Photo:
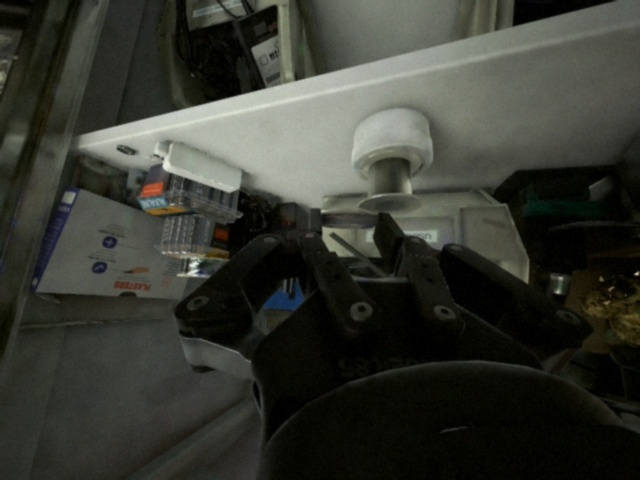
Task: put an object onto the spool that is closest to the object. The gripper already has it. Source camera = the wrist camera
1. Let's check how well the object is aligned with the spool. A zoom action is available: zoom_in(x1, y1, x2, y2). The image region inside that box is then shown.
zoom_in(220, 80, 460, 320)
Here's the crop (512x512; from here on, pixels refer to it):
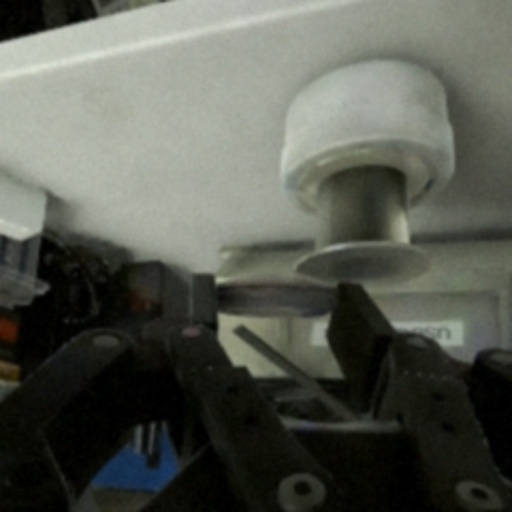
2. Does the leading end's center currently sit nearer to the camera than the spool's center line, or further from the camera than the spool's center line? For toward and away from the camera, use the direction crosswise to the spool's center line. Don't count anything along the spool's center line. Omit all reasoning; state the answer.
Nearer
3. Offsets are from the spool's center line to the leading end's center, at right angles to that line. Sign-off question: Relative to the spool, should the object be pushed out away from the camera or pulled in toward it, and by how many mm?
Out away from the camera, 8.4 mm
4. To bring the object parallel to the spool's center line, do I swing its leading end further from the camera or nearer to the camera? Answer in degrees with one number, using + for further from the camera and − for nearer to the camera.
9
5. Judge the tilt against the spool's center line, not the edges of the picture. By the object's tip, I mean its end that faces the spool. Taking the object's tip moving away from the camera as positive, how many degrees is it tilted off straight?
-9°
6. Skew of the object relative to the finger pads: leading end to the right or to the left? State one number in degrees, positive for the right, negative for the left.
-1
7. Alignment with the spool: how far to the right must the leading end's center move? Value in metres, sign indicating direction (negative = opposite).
0.0284
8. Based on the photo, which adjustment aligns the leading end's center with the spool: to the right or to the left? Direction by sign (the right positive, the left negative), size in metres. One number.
0.0284
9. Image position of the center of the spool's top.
[361, 270]
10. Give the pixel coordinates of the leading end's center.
[273, 279]
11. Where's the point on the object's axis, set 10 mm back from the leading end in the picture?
[272, 309]
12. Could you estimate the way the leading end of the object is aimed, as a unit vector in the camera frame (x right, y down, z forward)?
[0.03, -1.00, 0.04]
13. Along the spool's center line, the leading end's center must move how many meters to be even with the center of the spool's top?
0.0056 m
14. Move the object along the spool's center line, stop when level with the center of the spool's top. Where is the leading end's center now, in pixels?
[274, 262]
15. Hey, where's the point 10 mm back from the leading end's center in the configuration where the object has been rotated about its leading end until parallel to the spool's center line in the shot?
[272, 308]
